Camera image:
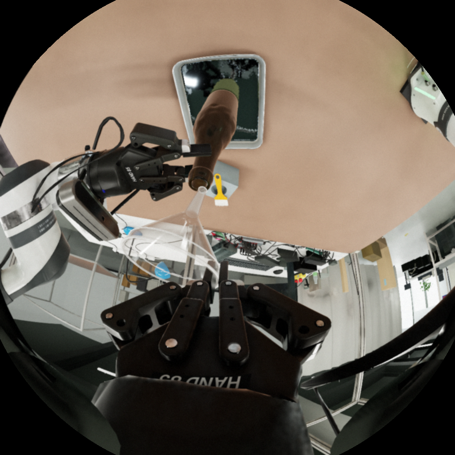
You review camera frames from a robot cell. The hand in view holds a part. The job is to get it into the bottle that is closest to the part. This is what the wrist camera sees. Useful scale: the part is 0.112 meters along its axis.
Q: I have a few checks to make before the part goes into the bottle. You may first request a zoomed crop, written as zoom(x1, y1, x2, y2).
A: zoom(150, 140, 250, 240)
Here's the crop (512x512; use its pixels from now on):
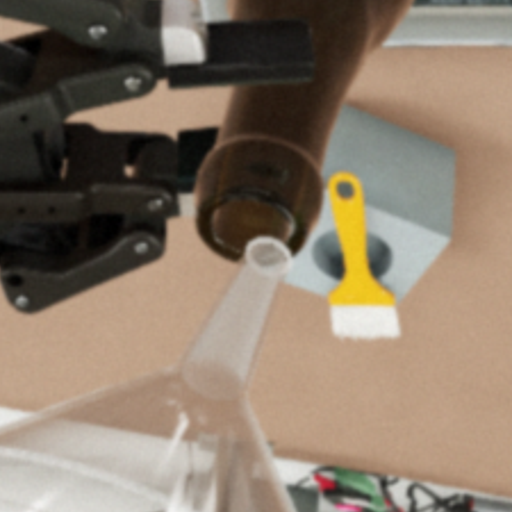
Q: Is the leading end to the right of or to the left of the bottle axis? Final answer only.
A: Right
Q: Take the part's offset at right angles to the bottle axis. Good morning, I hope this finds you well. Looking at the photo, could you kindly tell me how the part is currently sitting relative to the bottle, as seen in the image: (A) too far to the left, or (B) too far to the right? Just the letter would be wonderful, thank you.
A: B
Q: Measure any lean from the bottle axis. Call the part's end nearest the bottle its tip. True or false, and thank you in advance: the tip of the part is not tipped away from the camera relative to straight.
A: False
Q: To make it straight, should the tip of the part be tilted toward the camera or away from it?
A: The tip should be tilted 5.7° toward the camera.
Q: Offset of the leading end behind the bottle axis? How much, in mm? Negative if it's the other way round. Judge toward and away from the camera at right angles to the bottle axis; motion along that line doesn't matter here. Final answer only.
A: 3
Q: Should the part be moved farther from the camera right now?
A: No
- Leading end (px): (269, 254)
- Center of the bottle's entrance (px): (250, 229)
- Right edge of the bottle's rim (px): (290, 238)
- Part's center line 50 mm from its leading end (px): (199, 404)
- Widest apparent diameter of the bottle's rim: 81 px
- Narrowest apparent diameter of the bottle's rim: 54 px
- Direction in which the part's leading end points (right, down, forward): [0.21, -0.77, 0.60]
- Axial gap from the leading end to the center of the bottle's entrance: 4 mm
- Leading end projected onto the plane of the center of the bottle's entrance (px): (272, 243)
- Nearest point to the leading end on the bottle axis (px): (247, 241)
